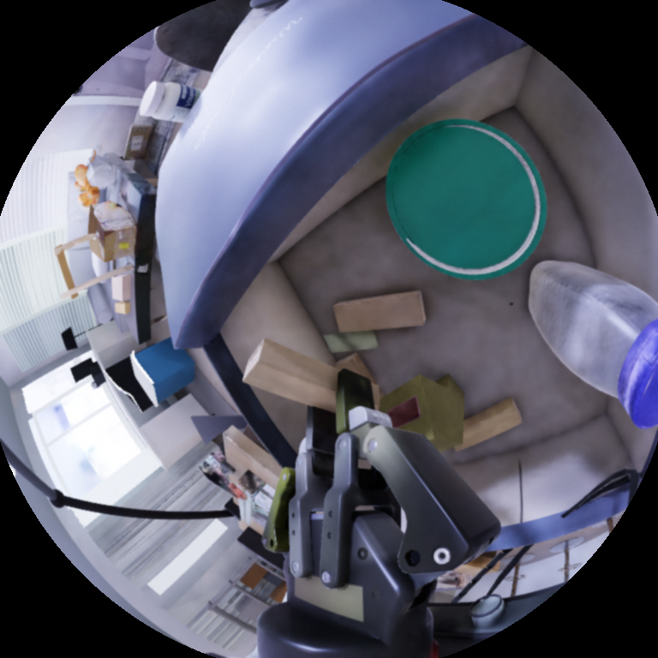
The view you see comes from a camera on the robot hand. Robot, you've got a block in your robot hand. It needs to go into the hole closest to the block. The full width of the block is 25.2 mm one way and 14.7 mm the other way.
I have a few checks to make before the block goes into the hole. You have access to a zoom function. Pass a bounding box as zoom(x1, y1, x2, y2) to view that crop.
zoom(150, 240, 450, 540)
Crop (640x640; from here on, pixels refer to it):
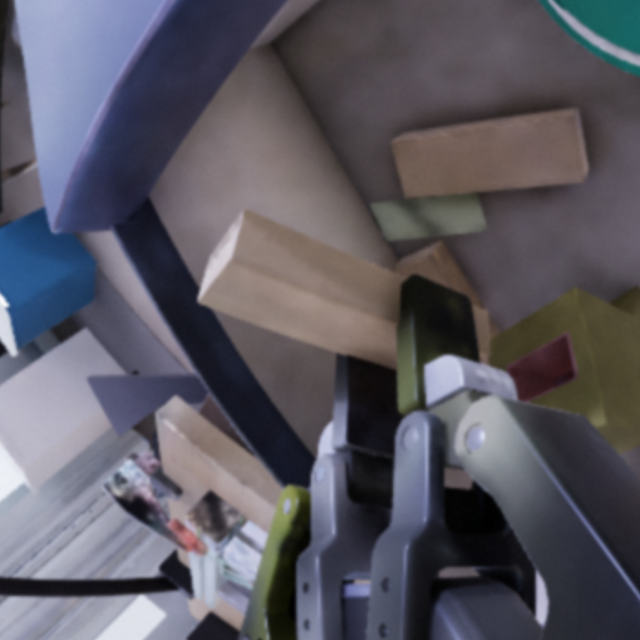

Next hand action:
Twist the block 4° counterclockwise, as seen from its back end. Shift the block 4.9 mm closer to the camera. Then slide it straight in.

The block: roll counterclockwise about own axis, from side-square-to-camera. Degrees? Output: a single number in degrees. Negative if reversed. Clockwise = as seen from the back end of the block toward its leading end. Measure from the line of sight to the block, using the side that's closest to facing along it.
+32

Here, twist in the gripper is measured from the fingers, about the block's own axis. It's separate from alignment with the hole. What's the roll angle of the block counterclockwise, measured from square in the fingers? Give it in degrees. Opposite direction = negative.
-6

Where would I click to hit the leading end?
x=460, y=347

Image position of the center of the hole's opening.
x=540, y=371

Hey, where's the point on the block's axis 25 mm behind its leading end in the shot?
x=392, y=324

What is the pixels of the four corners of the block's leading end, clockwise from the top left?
x=433, y=340, x=488, y=309, x=491, y=355, x=433, y=382

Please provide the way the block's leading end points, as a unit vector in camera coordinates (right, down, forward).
[0.83, 0.41, 0.39]

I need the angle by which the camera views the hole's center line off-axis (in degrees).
42

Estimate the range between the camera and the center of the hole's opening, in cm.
17.4 cm

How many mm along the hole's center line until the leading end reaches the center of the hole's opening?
31.7 mm

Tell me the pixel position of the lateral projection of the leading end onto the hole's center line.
x=471, y=349

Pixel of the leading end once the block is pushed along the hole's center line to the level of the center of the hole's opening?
x=529, y=369

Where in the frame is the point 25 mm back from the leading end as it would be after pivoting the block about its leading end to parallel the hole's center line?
x=393, y=324

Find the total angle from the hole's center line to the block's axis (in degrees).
1
